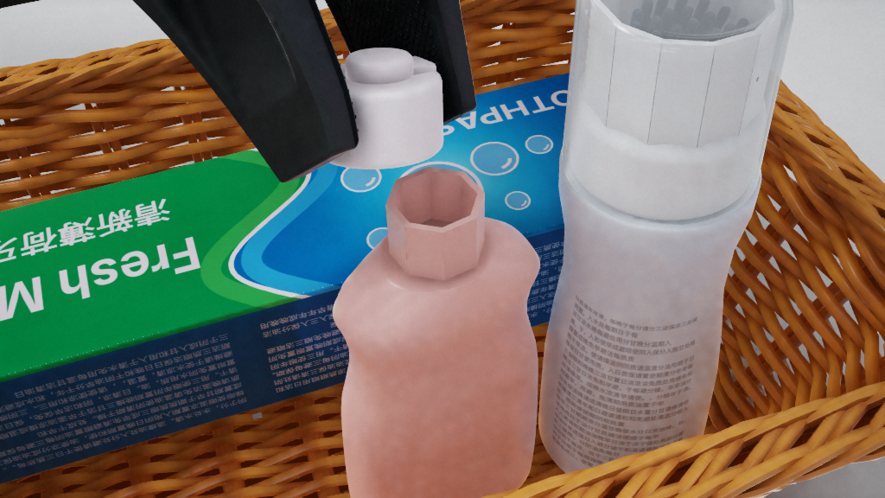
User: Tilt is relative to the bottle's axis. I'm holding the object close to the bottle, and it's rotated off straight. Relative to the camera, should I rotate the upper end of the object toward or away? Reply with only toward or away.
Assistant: toward
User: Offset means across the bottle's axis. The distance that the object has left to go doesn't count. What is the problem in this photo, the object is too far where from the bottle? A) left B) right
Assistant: A
